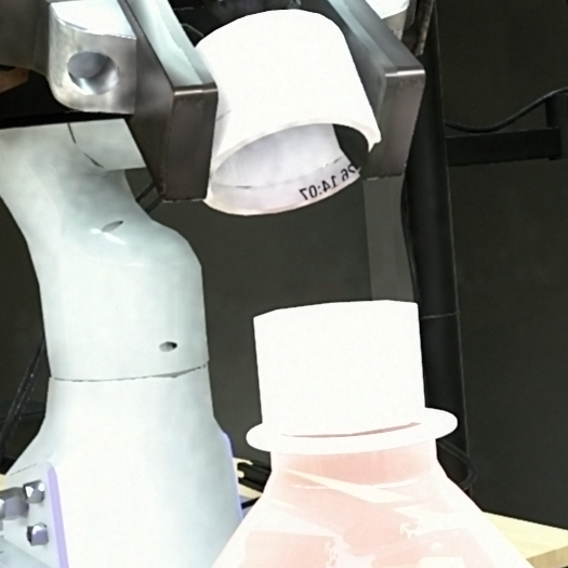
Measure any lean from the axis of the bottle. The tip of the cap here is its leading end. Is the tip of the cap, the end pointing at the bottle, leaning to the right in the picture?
Yes
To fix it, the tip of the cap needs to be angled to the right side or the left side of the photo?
It needs to be angled to the left side.
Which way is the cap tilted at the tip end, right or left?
Right
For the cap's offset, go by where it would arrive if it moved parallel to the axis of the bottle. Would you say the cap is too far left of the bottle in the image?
Yes
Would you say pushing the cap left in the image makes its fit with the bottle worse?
Yes
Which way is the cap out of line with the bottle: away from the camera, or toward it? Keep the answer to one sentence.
It is out of line away from the camera.
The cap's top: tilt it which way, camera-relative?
Toward the camera.
